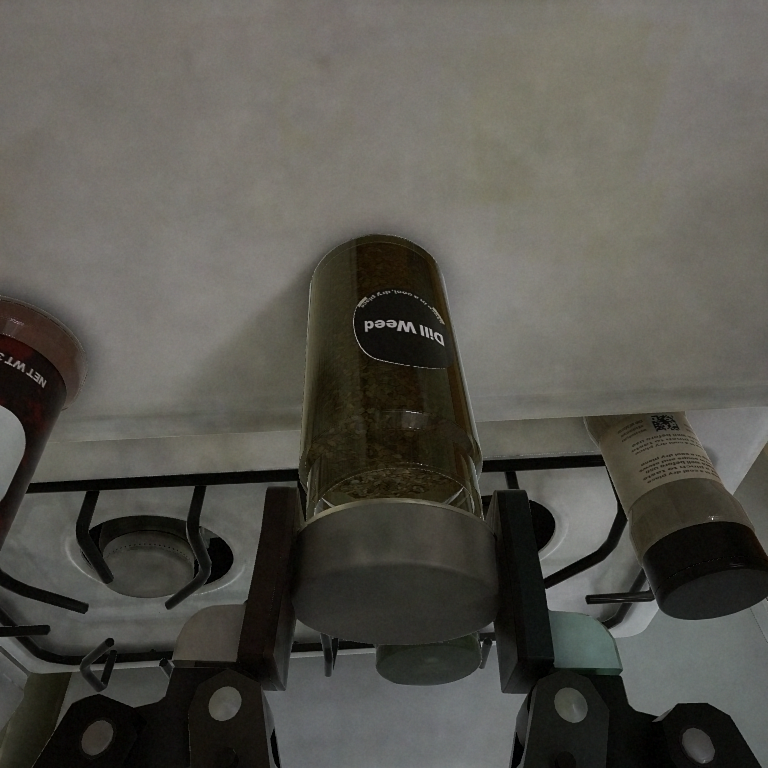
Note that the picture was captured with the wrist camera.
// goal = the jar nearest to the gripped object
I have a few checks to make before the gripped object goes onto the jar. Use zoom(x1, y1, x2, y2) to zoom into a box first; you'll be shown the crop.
zoom(260, 350, 540, 630)
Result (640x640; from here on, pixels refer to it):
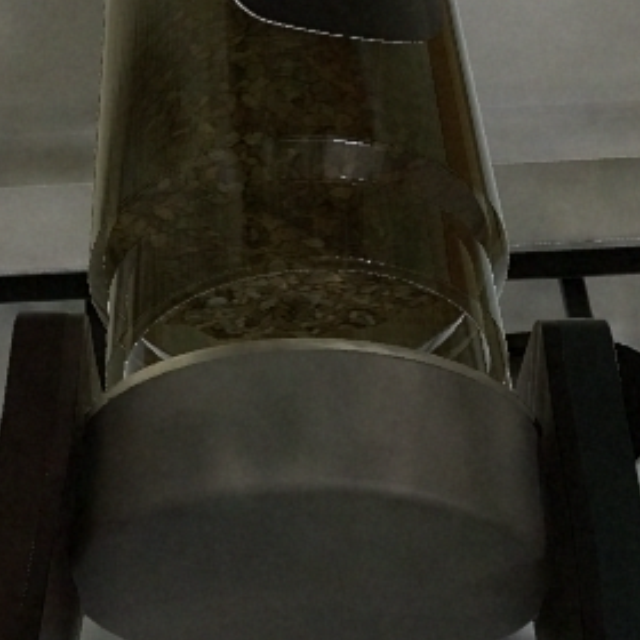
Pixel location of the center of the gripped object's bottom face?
(309, 455)
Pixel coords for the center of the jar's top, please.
(307, 385)
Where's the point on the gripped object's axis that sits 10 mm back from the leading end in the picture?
(309, 557)
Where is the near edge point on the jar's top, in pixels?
(298, 259)
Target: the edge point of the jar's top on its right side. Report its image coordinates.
(509, 370)
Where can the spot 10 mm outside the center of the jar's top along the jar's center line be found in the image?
(314, 478)
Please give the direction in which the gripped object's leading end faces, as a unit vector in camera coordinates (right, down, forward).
[0.01, -0.75, 0.66]
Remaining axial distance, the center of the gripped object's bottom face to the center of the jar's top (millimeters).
5.2 mm
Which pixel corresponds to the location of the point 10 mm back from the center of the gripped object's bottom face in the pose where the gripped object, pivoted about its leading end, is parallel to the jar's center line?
(316, 553)
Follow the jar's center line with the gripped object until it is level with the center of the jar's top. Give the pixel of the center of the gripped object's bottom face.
(306, 409)
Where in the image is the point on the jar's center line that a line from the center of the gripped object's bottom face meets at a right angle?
(310, 432)
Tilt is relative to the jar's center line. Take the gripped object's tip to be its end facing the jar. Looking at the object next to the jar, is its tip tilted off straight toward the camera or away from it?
Its tip is tilted off toward the camera.
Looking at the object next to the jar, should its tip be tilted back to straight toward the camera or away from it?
Its tip should be tilted back away from the camera.
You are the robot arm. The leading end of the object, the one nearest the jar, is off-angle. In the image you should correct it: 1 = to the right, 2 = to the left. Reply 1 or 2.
2
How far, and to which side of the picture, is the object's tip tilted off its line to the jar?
4° to the right
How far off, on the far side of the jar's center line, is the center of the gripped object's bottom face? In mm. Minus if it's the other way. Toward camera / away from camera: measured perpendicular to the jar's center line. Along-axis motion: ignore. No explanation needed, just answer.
4.2
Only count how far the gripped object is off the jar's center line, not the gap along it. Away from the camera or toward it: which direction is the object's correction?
Toward the camera.
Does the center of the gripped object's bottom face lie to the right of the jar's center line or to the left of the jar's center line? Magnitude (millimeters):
0.3 mm left
